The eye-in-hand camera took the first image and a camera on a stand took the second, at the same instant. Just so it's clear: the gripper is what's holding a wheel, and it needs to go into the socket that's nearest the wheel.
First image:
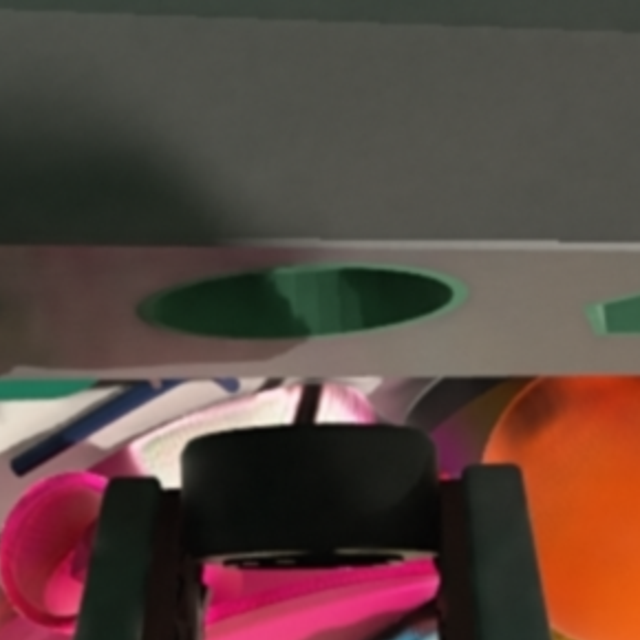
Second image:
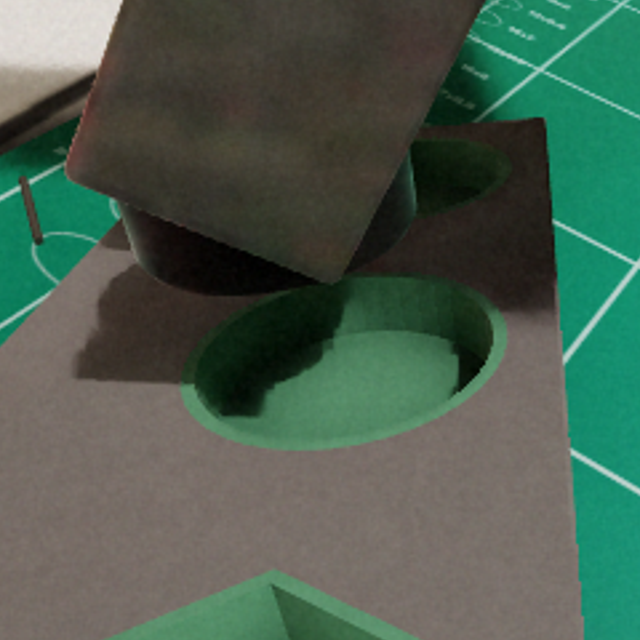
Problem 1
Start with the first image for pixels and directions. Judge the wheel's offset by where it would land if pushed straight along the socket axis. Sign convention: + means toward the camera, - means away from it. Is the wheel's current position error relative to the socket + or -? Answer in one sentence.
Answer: The error is -.
